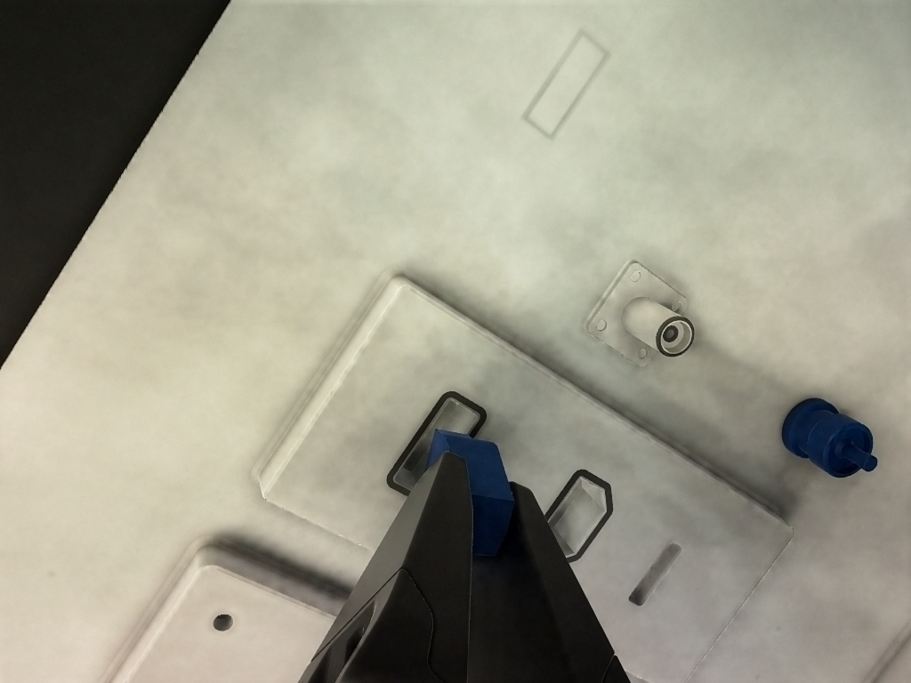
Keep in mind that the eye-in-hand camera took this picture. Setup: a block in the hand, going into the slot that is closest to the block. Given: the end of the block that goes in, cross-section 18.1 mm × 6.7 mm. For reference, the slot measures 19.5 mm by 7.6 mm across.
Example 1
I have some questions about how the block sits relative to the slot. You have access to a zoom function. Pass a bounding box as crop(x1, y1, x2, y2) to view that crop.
crop(260, 380, 550, 670)
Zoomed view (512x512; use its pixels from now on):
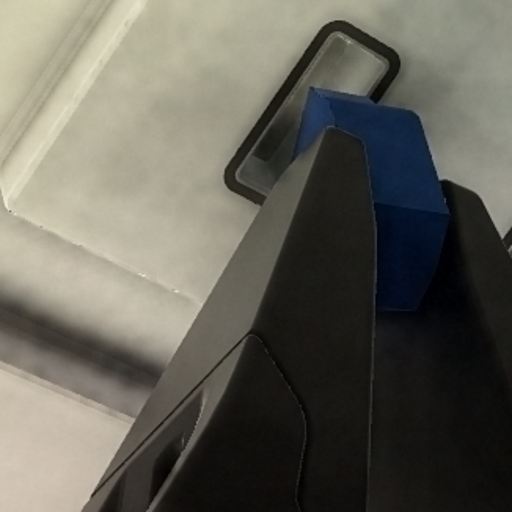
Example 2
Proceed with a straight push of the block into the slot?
Not yet. Tilt the block's back end 9° down in the image, pivoting on its leading end. Turn it 19° clockwise, as seen from its back end. Shift the block 2 mm right and 1 mm up in the image. Then slide it straight in.
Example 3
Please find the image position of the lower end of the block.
(319, 173)
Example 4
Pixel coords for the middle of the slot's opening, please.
(312, 120)
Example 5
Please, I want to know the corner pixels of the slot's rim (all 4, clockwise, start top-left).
(335, 33), (387, 64), (290, 204), (237, 176)
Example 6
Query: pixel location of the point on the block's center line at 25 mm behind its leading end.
(389, 254)
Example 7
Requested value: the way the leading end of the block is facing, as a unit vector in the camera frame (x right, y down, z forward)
[-0.27, -0.15, 0.95]
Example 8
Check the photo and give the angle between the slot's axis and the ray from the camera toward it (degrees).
29°
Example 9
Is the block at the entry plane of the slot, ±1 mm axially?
No
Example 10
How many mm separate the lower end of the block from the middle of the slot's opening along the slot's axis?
10 mm
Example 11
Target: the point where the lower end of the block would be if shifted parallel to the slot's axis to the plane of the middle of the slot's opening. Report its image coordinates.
(295, 134)
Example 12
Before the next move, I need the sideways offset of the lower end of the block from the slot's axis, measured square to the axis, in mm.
3 mm
